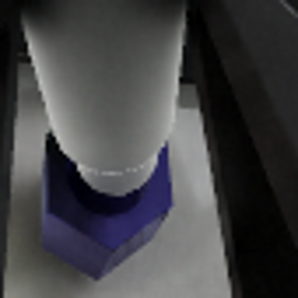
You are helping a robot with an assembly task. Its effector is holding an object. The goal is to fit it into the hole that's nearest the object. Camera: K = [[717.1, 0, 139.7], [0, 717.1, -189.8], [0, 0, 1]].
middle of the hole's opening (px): (109, 168)
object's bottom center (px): (116, 150)
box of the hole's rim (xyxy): [66, 125, 151, 215]
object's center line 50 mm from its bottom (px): (110, 80)
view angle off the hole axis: 16 degrees
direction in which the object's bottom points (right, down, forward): [0.00, 0.65, 0.76]
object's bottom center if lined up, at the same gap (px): (115, 150)
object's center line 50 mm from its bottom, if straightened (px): (143, 75)
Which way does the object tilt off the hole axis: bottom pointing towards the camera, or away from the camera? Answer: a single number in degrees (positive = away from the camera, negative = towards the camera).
4
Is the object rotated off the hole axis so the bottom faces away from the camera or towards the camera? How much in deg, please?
away, 4 degrees
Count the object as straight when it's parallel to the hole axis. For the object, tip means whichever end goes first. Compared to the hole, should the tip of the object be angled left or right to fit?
Left.
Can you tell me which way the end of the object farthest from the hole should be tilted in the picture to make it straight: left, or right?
Right
